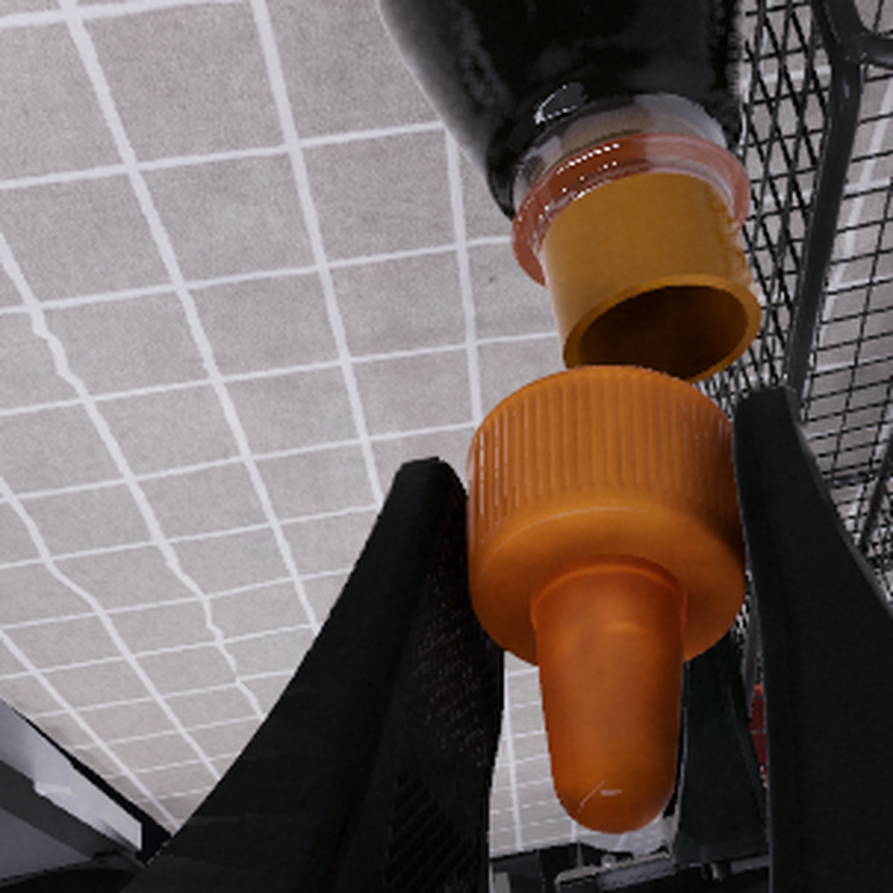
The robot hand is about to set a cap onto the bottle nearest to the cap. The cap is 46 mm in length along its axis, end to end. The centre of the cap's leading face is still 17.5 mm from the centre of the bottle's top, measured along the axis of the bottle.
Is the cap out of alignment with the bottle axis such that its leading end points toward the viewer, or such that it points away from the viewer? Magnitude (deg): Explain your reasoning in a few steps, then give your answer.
If it were straight, the cap would be seen about 61° from end-on
It's seen about 45° from end-on
Its rear end leans 61 - 45 = 16° toward the viewer, so its leading end points away from the viewer
Final answer: 16° away

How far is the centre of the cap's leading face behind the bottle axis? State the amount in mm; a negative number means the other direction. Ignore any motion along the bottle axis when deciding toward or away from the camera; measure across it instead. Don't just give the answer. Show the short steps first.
Leading end at (603, 467), bottle at (663, 339)
Gap along the axis ≈ 17.5 mm
Pushed straight on, it lands at (575, 344)
Its miss has a component of 17.2 px toward the viewer
Scale that way ≈ 4.57 px/mm
Offset = 17.2 / 4.57 = 3.8 mm
Final answer: -3.8

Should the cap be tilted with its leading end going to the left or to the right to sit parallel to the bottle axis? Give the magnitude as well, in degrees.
7° left

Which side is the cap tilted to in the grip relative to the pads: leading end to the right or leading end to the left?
left
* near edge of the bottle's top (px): (651, 279)
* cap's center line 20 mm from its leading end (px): (609, 601)
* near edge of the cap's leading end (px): (579, 364)
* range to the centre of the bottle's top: 16.9 cm
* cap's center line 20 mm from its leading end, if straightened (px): (640, 623)
